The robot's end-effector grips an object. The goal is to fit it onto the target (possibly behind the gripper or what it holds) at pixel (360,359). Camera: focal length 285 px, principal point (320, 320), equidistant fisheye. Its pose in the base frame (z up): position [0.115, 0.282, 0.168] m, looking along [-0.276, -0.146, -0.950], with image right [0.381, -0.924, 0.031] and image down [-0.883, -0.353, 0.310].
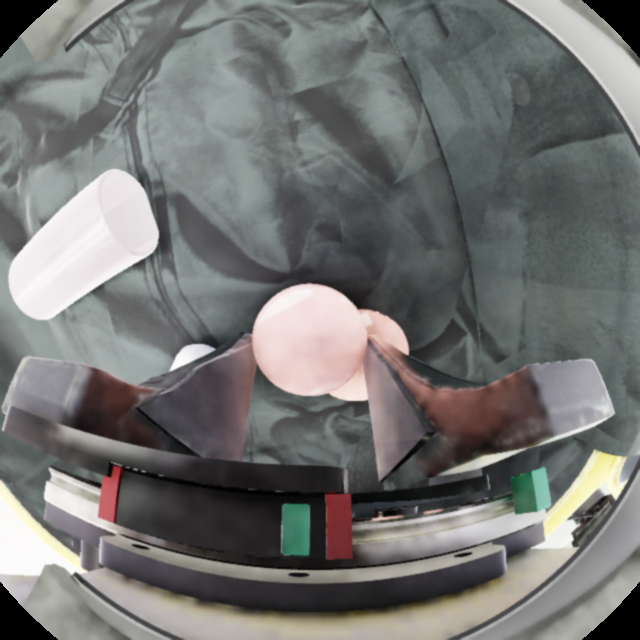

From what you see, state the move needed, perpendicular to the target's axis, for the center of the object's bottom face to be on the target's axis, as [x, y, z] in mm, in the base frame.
[-3.7, -32.2, 0.0]
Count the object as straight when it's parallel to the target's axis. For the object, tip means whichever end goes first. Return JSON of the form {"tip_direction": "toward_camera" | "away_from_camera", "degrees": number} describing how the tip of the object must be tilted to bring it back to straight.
{"tip_direction": "toward_camera", "degrees": 6}
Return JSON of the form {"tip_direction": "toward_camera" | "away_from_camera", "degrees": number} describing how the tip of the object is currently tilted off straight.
{"tip_direction": "away_from_camera", "degrees": 6}
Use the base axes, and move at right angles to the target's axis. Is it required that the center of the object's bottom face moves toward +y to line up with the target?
no
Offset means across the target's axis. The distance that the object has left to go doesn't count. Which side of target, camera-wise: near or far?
Near.
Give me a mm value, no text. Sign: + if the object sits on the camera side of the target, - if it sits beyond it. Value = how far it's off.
21.2
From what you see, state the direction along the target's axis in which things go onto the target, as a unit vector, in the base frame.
[0.00, 0.00, -1.00]
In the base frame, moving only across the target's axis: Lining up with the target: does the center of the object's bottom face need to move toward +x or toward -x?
-x
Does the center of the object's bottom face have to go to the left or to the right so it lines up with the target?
right
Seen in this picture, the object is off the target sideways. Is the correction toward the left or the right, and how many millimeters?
Toward the right, 24.5 mm
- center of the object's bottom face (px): (309, 339)
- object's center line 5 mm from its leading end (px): (309, 342)
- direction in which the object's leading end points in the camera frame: [-0.04, -0.20, 0.98]
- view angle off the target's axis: 28°
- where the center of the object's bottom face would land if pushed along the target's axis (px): (309, 334)
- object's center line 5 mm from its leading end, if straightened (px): (309, 343)
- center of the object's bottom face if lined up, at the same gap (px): (363, 366)
